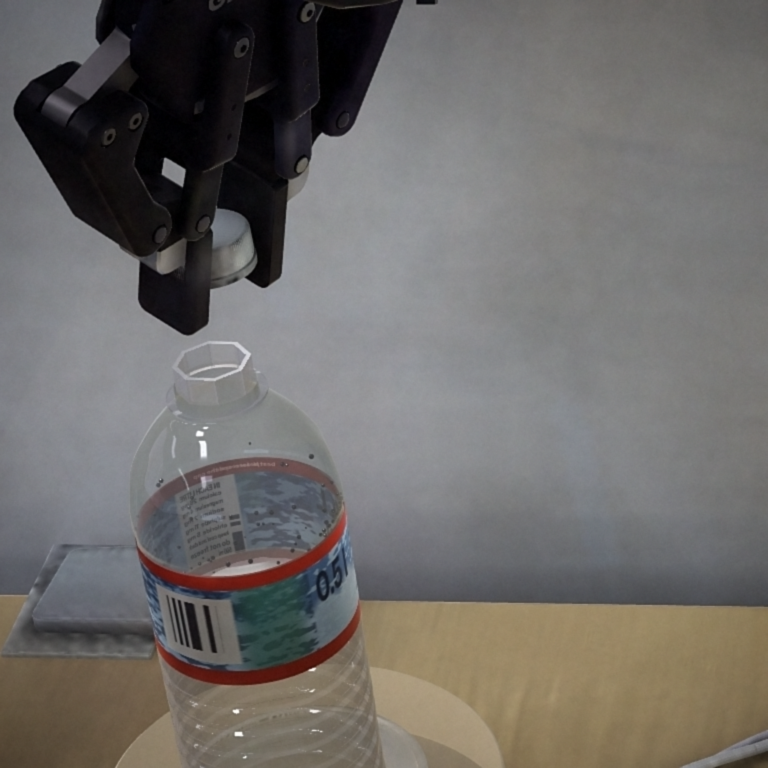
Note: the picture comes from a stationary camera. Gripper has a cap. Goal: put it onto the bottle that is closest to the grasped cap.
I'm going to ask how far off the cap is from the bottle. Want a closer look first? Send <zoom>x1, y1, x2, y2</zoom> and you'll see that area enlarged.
<zoom>120, 200, 340, 420</zoom>
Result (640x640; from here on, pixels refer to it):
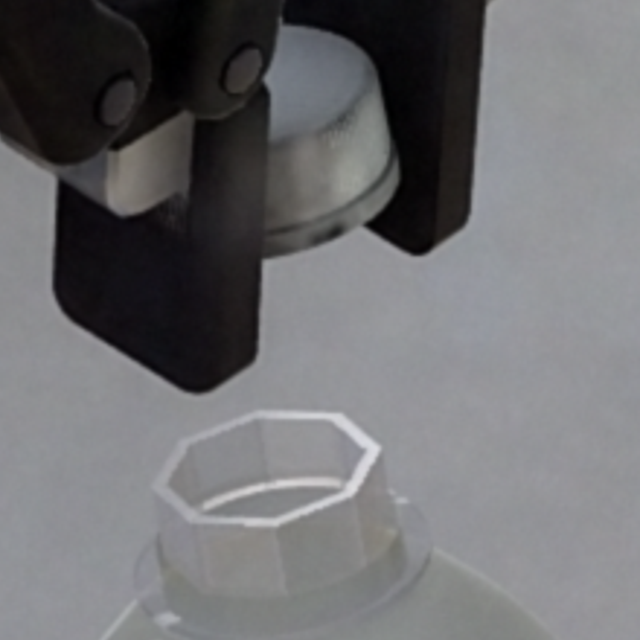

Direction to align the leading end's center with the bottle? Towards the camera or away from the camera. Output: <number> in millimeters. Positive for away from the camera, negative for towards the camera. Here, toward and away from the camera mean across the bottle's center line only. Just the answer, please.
-5.3

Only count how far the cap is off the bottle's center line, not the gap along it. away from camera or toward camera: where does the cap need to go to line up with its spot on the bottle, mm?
toward camera, 5.3 mm

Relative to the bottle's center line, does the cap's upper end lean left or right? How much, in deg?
right, 0.2°

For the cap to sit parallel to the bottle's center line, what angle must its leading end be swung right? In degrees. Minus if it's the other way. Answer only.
0.2

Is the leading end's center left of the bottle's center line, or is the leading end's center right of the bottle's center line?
right

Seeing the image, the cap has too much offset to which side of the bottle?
The right
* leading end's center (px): [257, 193]
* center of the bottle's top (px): [266, 467]
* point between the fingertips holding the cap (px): [261, 272]
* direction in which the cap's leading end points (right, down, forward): [0.12, 0.85, 0.51]
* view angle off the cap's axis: 62.2°
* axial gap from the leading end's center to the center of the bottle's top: 28.2 mm
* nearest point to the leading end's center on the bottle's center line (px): [223, 225]
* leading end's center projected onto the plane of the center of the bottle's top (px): [299, 434]
